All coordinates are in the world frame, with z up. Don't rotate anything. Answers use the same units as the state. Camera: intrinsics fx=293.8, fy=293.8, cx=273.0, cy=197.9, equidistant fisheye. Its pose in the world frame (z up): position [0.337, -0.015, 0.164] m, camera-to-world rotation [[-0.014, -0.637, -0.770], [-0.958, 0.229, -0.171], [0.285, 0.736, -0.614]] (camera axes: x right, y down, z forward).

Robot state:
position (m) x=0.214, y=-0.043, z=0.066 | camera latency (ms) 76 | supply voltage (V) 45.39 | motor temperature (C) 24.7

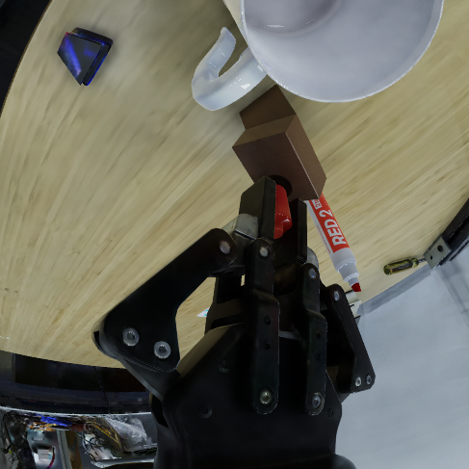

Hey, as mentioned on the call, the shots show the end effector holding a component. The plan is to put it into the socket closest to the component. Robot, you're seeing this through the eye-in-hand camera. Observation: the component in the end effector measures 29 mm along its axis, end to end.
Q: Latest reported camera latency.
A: 76 ms
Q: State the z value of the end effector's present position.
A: 0.066
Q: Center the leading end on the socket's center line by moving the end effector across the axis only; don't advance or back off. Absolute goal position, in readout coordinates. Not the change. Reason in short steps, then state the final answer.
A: Now at x=0.214, y=-0.043, z=0.066
Move by x=-0.003, y=0.000, z=0.000
x: 0.214 - 0.003 = 0.211
y: -0.043 + 0.000 = -0.043
z: 0.066 + 0.000 = 0.066
=> x=0.211, y=-0.043, z=0.066
